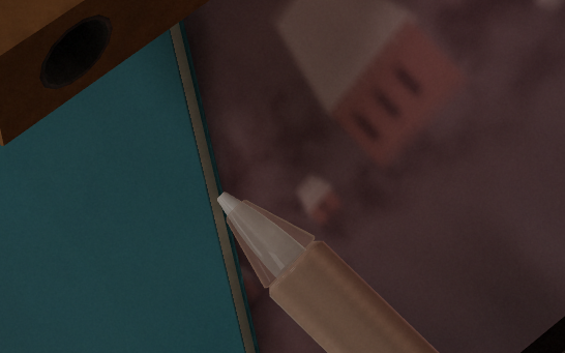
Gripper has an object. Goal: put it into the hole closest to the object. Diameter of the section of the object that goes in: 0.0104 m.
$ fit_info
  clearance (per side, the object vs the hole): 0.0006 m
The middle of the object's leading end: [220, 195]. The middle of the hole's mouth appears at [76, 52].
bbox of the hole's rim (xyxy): [44, 19, 108, 84]
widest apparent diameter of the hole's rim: 82 px
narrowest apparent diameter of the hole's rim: 39 px
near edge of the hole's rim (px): [62, 38]
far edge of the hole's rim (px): [90, 66]
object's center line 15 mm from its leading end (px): [300, 272]
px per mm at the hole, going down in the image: 7.2
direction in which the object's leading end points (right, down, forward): [-0.72, -0.69, 0.08]
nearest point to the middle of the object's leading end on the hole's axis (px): [218, 190]
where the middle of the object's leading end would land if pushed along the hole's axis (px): [82, 60]
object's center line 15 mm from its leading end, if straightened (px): [299, 271]
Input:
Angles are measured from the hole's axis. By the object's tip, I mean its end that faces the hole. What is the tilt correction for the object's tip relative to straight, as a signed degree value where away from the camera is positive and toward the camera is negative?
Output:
+7°
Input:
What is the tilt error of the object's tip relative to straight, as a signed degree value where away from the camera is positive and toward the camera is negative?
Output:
-7°
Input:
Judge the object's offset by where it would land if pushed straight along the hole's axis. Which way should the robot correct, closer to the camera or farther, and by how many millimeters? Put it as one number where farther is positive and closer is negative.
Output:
-3 mm
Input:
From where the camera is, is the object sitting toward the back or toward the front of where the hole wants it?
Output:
back
